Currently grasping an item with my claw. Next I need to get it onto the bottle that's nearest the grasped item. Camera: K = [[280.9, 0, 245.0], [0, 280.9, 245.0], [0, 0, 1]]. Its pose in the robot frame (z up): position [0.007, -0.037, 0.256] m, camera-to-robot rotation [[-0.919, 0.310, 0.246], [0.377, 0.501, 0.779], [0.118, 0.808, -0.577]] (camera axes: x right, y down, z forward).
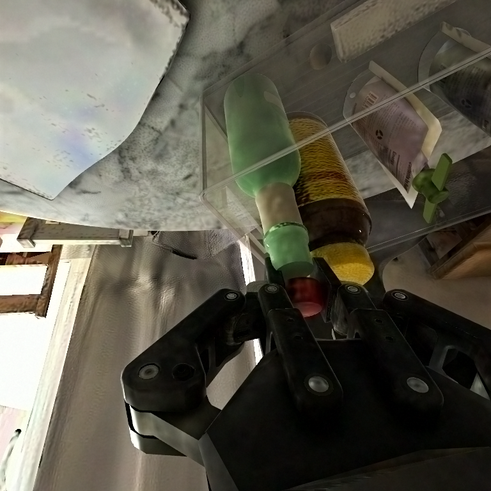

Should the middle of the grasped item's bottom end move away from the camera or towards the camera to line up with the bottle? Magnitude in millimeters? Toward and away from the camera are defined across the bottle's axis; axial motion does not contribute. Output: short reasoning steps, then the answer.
Leading end at [298, 287], bottle at [294, 272]
Gap along the axis ≈ 5.7 mm
Pushed straight on, it lands at [295, 277]
Its miss has a component of 5.9 px away from the camera
Scale that way ≈ 0.85 px/mm
Offset = 5.9 / 0.85 = 6.9 mm
Answer: Towards, 6.9 mm
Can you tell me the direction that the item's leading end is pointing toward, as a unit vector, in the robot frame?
[-0.09, 0.03, -1.00]
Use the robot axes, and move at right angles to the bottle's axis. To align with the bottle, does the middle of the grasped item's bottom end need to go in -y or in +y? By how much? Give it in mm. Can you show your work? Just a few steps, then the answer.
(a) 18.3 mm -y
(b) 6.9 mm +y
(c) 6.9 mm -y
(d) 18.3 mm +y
Move right ≈ 0.0 mm, along [-0.99, 0.13, 0.00]
Move away from the camera ≈ -7.0 mm, along [0.13, 0.99, 0.00]
y: 0.0 × 0.13 + -7.0 × 0.99 = -6.9 mm
Answer: c
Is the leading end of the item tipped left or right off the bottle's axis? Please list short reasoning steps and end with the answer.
Leading end at [298, 287]
10 mm back along its center line: [300, 304]
If it were straight, that would be at [302, 304]
The difference has a component of 1.7 px left
At about 1.91 px/mm, that's 1.7 / 1.91 = 0.9 mm
Its rear end leans asin(0.9 / 10) = 5° that way, so its leading end points right
Answer: Right
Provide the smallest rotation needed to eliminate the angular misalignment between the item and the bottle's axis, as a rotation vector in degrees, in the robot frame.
[-2, -5, 0]
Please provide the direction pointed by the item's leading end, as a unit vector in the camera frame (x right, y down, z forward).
[-0.03, -0.82, 0.58]
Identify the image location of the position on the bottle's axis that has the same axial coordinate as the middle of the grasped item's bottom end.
[296, 281]
